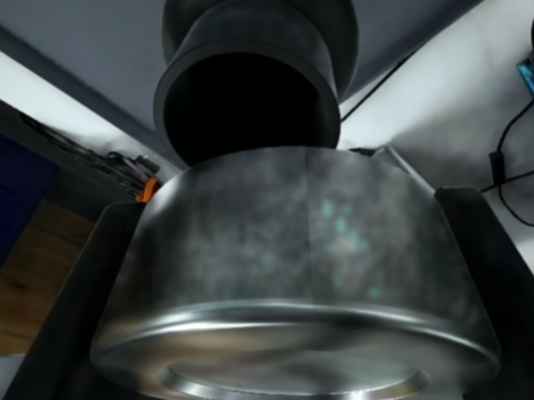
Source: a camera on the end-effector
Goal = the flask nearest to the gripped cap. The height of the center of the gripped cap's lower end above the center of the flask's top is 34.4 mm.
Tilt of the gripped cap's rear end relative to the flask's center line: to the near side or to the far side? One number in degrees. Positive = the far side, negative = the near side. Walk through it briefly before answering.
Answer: If it were straight, the gripped cap would be seen about 58° from end-on
It's seen about 60° from end-on
Its rear end leans 60 - 58 = 2° to the far side, so its leading end points to the near side
Final answer: 2

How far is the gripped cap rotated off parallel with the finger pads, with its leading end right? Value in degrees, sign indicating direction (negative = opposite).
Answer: 1

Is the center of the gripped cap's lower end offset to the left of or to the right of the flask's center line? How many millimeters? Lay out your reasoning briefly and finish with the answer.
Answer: Leading end at (290, 255), flask at (247, 134)
Gap along the axis ≈ 34.4 mm
Pushed straight on, it lands at (291, 146)
Its miss has a component of 44.3 px right
Scale that way ≈ 3.69 px/mm
Offset = 44.3 / 3.69 = 12.0 mm
Final answer: 12.0 mm right

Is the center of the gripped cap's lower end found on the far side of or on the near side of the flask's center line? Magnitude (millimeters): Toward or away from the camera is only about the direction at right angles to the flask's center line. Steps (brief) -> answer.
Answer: Leading end at (290, 255), flask at (247, 134)
Gap along the axis ≈ 34.4 mm
Pushed straight on, it lands at (291, 146)
Its miss has a component of 8.1 px to the far side
Scale that way ≈ 2.96 px/mm
Offset = 8.1 / 2.96 = 2.7 mm
Final answer: 2.7 mm to the far side
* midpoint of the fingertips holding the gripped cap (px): (288, 208)
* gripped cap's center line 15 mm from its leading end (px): (291, 334)
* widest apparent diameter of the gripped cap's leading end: 305 px
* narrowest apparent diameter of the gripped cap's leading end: 166 px
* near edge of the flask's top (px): (249, 37)
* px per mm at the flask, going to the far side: 3.0
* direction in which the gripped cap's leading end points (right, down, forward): [0.02, -0.75, 0.66]
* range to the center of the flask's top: 8.5 cm
